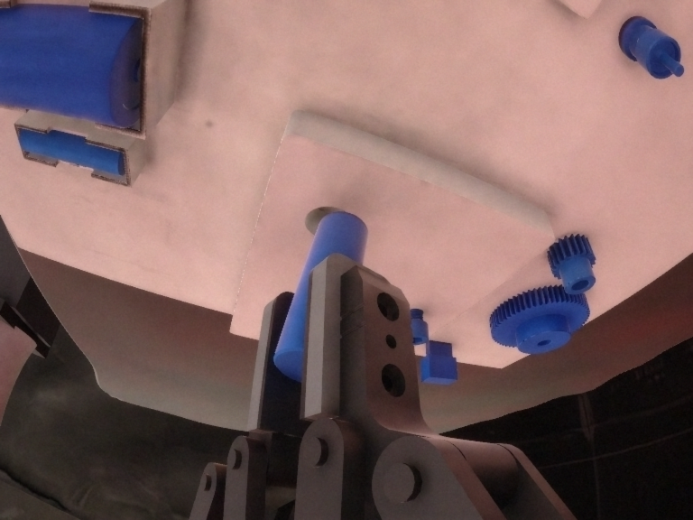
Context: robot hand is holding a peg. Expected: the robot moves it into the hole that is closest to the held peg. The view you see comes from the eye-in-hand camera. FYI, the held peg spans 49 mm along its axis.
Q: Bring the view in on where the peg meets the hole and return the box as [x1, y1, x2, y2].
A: [270, 160, 420, 310]
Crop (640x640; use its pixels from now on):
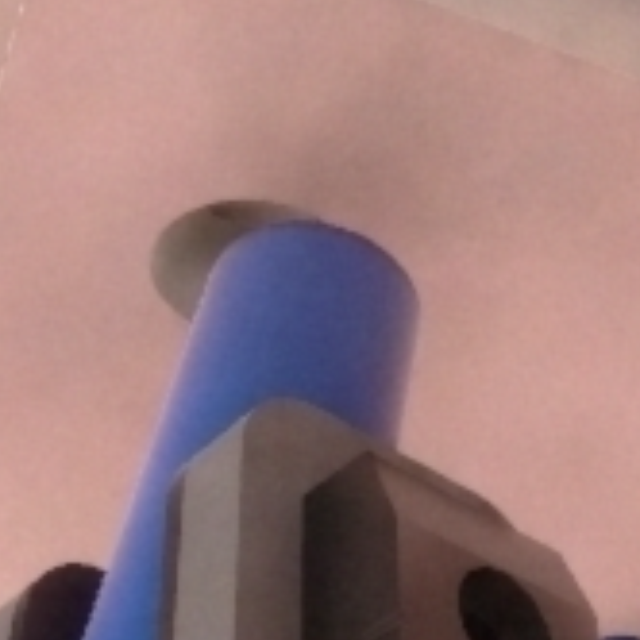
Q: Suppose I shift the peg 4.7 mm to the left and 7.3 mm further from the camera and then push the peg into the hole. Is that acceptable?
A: No. Tilt the peg's back end 6° to the right and 10° further from the camera, pivoting on its leading end. Then make that move, and push it straight in.
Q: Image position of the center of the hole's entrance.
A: x=255, y=275
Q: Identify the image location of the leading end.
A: x=314, y=305
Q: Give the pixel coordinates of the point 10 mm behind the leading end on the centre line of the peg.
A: x=290, y=395
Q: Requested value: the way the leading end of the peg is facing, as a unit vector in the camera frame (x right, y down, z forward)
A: [0.16, -0.68, 0.72]
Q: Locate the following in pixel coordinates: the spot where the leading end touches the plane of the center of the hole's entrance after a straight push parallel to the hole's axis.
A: x=321, y=219
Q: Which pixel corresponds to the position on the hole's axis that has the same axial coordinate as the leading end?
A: x=245, y=360
